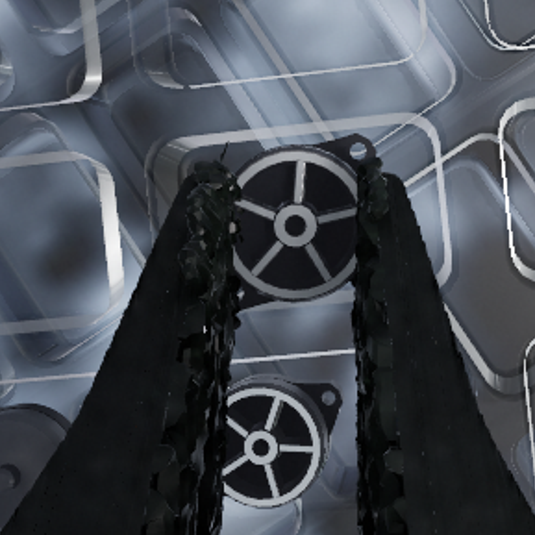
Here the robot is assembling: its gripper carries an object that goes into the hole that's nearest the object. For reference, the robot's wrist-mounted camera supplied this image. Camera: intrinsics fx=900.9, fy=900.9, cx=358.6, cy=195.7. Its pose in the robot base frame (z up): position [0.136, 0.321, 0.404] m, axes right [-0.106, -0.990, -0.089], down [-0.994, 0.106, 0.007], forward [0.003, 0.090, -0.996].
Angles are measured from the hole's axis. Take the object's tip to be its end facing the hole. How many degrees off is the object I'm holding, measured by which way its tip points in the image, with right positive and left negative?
-7°

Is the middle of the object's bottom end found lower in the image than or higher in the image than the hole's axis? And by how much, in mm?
0 mm

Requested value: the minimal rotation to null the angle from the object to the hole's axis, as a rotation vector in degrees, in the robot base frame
[-7, 4, 0]

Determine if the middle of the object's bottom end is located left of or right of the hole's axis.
right

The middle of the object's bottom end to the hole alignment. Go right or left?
left

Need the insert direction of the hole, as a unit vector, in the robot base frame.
[0.00, 0.00, -1.00]

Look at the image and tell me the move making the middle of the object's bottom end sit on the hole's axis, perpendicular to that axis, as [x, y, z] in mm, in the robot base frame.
[0.5, 2.0, 0.0]

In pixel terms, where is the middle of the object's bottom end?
(297,220)

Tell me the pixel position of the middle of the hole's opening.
(299,215)

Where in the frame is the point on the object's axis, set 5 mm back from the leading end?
(295,224)

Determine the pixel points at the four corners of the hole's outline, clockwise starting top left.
(145,138), (437,105), (457,294), (165,322)

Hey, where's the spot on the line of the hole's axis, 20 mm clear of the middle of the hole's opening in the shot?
(273,220)

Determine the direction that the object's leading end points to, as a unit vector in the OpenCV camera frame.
[-0.03, -0.06, 1.00]

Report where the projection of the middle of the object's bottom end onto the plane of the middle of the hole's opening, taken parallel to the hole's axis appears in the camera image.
(313,217)
